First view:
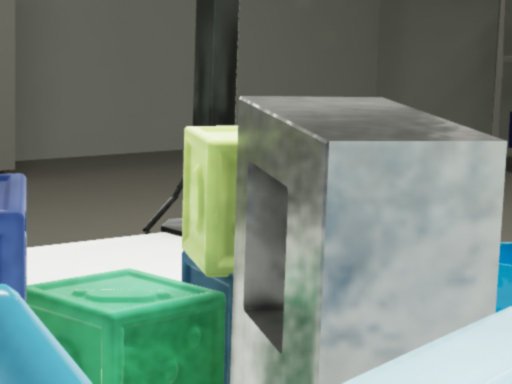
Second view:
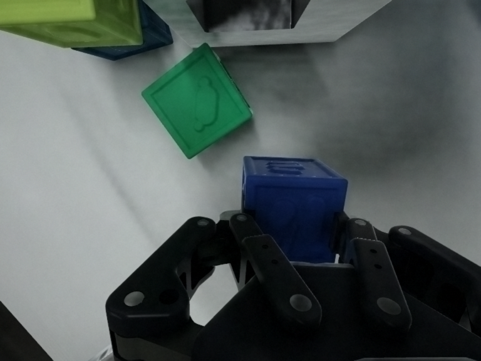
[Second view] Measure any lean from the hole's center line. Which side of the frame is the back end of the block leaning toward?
Left
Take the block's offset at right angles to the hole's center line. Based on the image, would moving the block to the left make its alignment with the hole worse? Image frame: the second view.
No
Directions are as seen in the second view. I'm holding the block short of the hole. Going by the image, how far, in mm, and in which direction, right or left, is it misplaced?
22 mm, right
